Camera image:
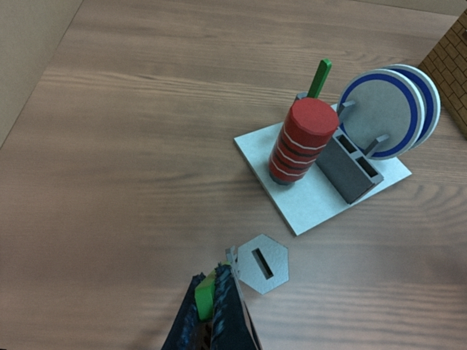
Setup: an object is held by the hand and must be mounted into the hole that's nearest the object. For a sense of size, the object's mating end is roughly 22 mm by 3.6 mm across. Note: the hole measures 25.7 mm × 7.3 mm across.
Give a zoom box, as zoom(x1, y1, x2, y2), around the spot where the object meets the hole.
zoom(190, 210, 300, 320)
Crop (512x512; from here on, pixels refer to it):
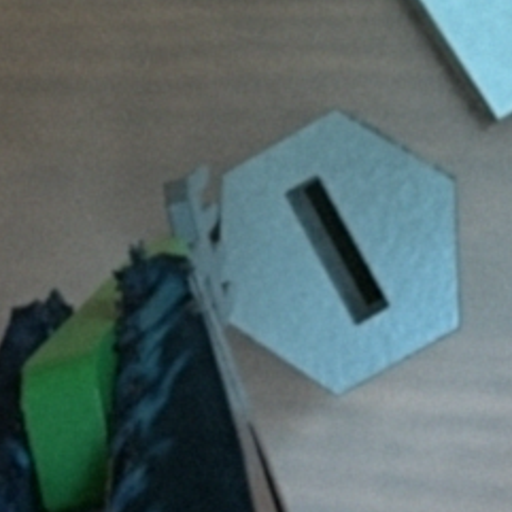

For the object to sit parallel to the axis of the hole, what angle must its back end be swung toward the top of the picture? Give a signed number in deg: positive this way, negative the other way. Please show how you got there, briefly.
Leading end at (212,228)
50 mm back along its center line: (176,284)
If it were straight, that would be at (135,253)
The difference has a component of 30.3 px toward the bottom of the picture
At about 8.36 px/mm, that's 30.3 / 8.36 = 3.6 mm
Its back end leans asin(3.6 / 50) = 4° that way, so its leading end points toward the top of the picture
Answer: +4

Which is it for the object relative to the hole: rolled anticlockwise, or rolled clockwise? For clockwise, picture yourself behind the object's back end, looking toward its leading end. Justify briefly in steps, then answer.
Across its leading end, its midline runs from (197,167) to (228,290)
Matched to the hole, that would run from (182,173) to (243,284)
So it's rolled about 15° clockwise
Answer: Clockwise

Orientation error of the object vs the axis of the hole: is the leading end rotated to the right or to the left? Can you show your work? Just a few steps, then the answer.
Leading end at (212,228)
50 mm back along its center line: (176,284)
If it were straight, that would be at (135,253)
The difference has a component of 40.4 px to the right
At about 7.67 px/mm, that's 40.4 / 7.67 = 5.3 mm
Its back end leans asin(5.3 / 50) = 6° that way, so its leading end points to the left
Answer: Left

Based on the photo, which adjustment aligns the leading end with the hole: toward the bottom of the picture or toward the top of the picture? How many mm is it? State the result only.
Down, 4.5 mm

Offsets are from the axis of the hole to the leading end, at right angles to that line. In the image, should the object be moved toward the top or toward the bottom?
Bottom
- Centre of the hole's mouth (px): (336,248)
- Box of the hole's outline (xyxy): [283, 173, 391, 327]
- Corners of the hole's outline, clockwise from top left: (283,193), (317,173), (391,306), (355,327)
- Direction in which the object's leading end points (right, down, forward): [0.10, 0.18, 0.98]

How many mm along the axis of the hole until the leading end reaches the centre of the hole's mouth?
Unclear from nearly end-on: about 17 to 41 mm. A look from the side would settle it.
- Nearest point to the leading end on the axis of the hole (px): (323,258)
